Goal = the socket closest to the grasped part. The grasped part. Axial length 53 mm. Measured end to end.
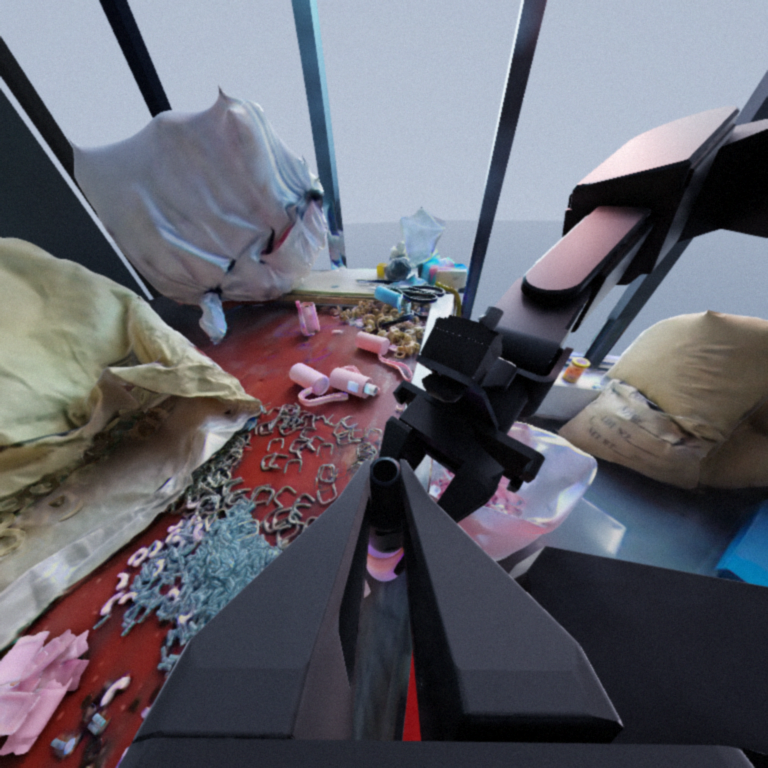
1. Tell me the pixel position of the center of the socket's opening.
(382, 528)
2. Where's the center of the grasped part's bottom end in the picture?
(386, 524)
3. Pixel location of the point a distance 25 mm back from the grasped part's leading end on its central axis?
(385, 502)
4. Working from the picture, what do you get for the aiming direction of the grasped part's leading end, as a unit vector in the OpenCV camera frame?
[0.02, 0.81, 0.59]
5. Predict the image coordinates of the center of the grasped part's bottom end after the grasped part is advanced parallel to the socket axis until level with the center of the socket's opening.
(386, 529)
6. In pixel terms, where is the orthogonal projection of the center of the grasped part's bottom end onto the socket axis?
(382, 523)
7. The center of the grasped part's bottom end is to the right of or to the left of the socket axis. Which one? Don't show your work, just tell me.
Right
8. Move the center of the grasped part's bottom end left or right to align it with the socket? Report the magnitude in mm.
2.5 mm left
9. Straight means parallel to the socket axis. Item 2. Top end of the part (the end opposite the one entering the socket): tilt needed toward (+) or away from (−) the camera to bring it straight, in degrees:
4°
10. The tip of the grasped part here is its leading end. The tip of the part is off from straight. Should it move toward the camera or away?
away
